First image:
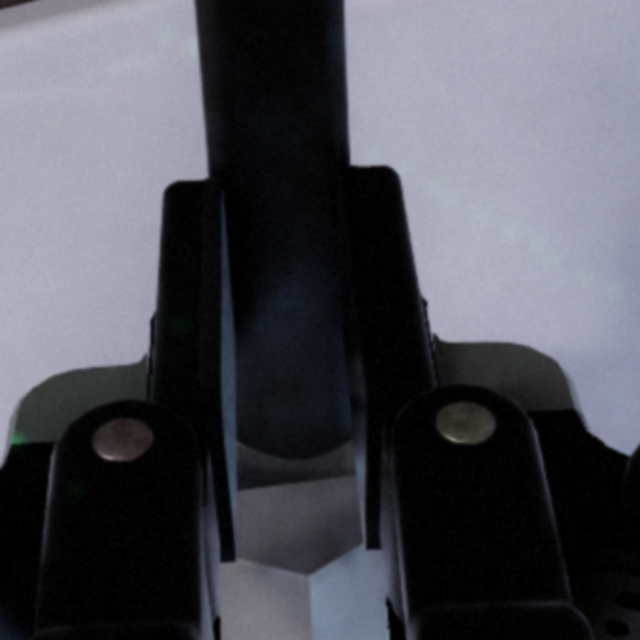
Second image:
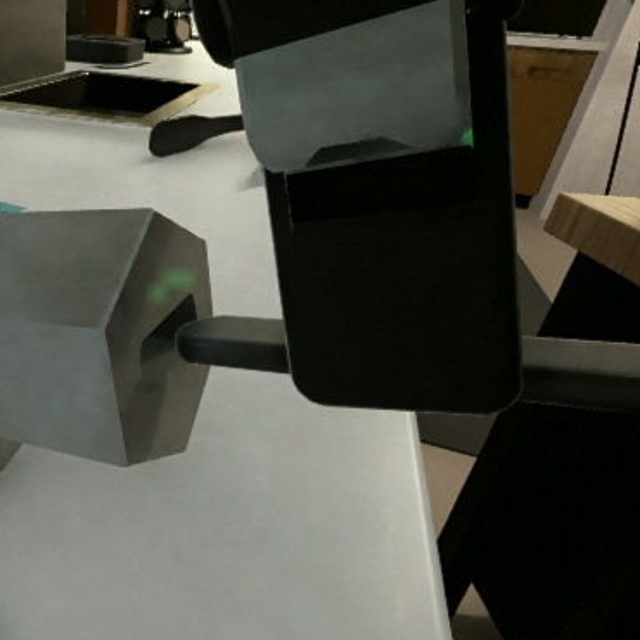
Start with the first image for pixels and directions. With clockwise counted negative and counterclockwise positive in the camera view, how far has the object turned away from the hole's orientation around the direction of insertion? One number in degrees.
-11°
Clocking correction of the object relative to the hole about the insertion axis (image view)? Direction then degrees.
CCW 11 deg
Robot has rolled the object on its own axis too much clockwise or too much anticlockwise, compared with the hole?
clockwise
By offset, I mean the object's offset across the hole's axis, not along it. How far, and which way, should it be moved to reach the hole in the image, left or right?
1.5 mm left
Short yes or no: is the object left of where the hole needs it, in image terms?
No
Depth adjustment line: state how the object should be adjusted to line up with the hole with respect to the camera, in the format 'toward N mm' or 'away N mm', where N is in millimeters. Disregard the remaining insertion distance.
away 1.7 mm
